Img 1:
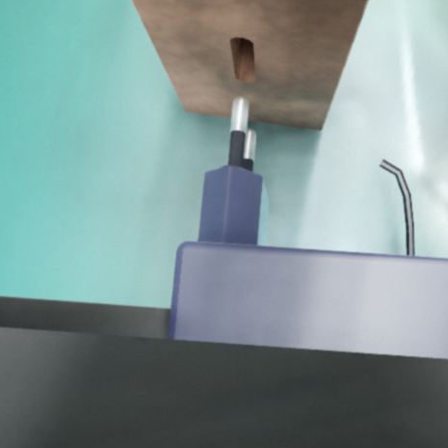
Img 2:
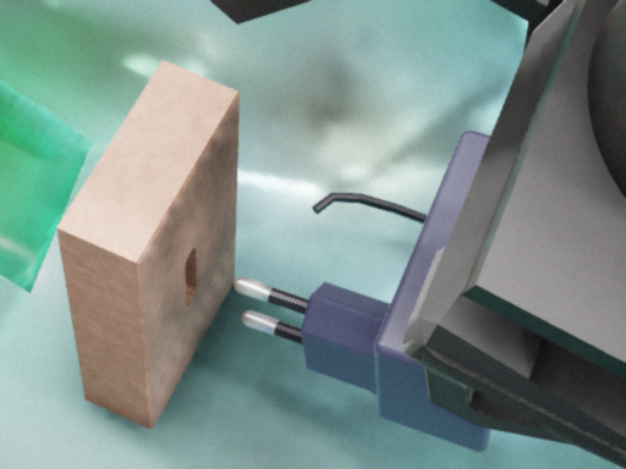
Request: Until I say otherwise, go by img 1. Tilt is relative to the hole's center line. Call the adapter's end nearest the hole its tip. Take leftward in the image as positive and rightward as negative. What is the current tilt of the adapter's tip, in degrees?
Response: 2°
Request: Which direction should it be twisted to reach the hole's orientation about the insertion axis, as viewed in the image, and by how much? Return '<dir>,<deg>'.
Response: clockwise,5
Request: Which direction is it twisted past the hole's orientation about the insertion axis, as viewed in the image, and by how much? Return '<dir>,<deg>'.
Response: counterclockwise,5
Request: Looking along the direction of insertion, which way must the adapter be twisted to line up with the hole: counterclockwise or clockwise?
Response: clockwise
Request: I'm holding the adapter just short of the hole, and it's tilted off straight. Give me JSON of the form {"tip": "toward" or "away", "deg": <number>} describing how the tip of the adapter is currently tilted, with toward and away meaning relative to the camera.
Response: {"tip": "away", "deg": 5}
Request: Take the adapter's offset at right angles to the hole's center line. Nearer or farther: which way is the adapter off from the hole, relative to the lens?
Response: Farther
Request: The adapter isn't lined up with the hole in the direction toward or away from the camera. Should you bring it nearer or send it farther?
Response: Nearer
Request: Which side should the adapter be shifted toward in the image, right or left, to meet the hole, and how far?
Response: Left, 2 mm
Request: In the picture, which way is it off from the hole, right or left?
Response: right
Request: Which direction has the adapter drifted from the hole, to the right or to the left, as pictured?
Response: It has drifted to the right.
